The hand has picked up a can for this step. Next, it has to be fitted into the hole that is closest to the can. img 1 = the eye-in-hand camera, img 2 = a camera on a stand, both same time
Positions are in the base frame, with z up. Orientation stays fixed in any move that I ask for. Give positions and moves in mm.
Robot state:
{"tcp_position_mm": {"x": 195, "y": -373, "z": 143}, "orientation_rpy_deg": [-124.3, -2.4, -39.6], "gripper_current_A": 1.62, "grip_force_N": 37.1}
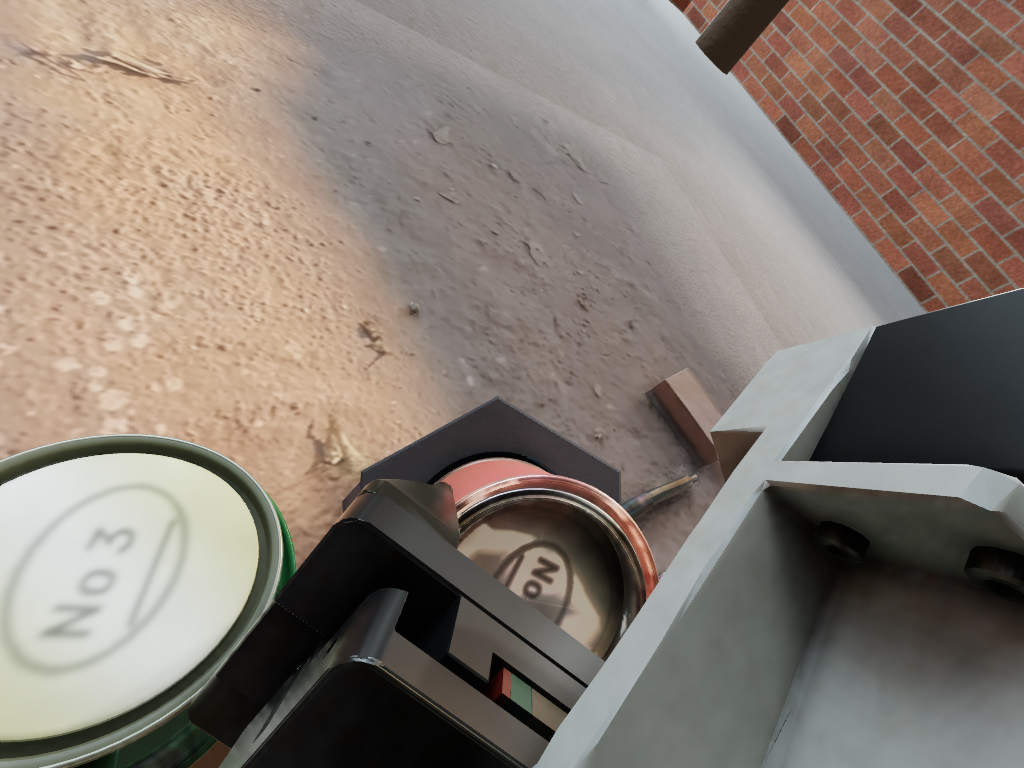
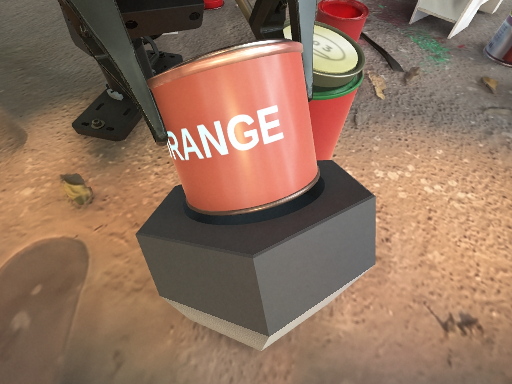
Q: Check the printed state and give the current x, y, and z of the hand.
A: {"x": 195, "y": -373, "z": 143}
